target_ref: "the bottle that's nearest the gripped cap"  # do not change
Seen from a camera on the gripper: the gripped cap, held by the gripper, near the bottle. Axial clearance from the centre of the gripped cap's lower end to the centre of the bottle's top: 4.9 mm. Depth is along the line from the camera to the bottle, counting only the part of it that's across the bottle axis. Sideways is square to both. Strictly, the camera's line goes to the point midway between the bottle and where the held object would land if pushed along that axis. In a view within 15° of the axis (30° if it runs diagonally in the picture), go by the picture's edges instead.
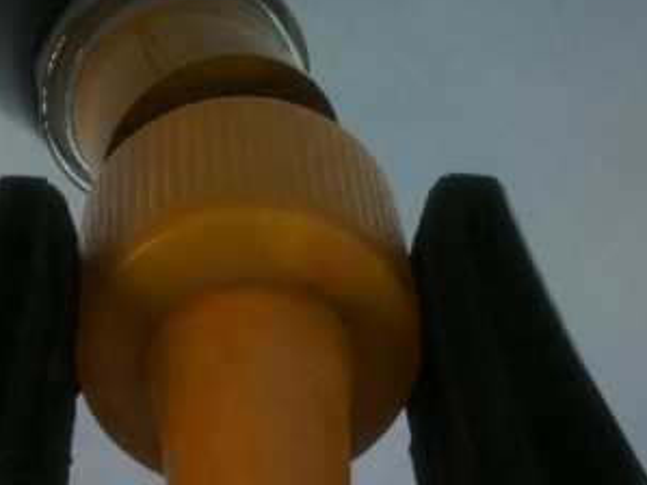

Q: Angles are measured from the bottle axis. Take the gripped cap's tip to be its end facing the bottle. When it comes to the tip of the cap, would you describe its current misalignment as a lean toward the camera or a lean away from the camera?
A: Away

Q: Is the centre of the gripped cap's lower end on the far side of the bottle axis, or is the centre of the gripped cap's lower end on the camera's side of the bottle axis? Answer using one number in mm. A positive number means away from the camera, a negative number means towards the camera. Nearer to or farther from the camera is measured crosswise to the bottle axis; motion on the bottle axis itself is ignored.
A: 4.6

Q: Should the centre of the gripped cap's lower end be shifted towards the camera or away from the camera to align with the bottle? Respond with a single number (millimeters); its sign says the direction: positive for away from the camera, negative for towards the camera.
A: -4.6

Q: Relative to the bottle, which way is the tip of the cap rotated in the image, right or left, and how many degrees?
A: Right, 13 degrees
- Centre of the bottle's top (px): [225, 170]
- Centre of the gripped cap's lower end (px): [240, 238]
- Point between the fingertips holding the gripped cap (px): [247, 234]
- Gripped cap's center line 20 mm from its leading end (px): [249, 362]
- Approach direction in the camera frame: [-0.29, -0.39, 0.87]
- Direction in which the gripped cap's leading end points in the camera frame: [-0.04, -0.39, 0.92]
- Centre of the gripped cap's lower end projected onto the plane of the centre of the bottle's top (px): [226, 214]
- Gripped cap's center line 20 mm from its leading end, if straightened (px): [309, 359]
